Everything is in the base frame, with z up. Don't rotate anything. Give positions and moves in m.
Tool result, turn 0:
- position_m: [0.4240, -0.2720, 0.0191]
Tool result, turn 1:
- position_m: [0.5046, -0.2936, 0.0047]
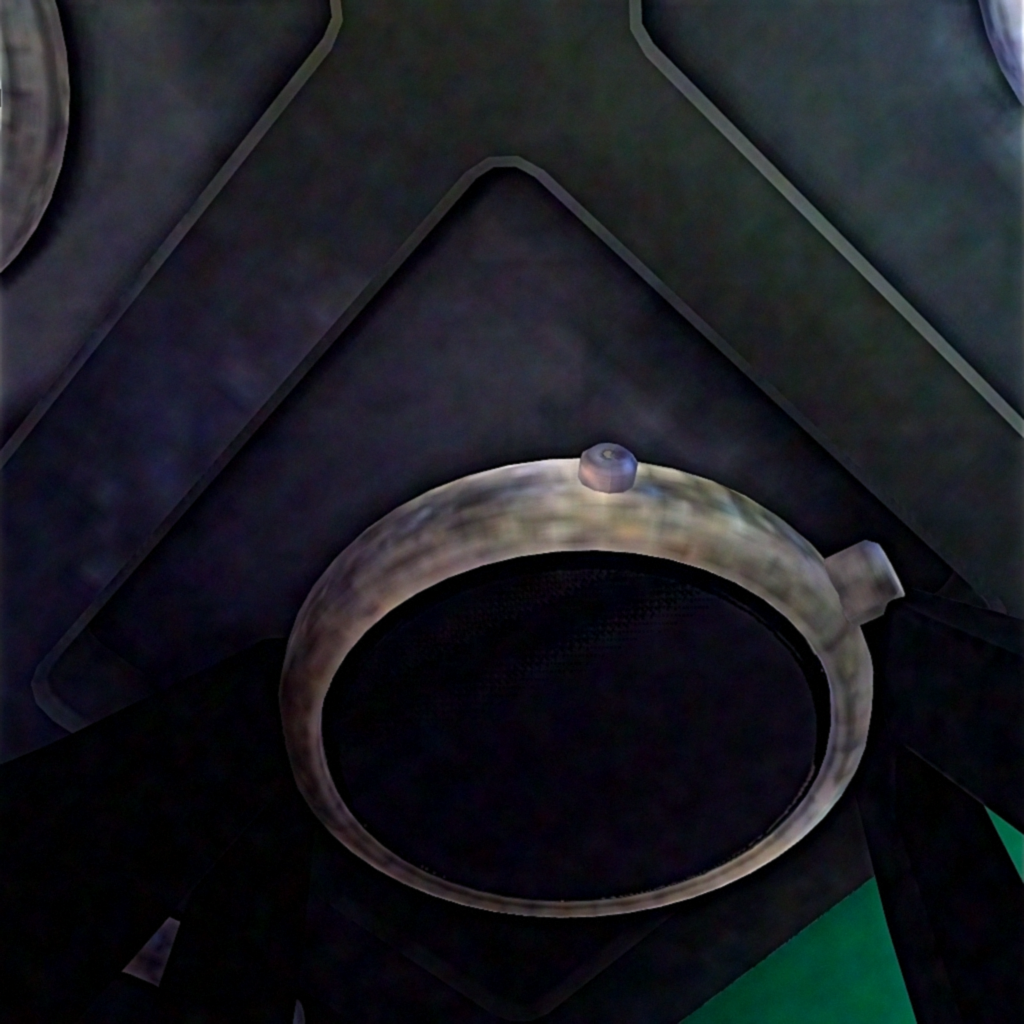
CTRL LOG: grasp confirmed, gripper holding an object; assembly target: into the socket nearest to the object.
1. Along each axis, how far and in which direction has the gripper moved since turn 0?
[0.0806, -0.0216, -0.0144]
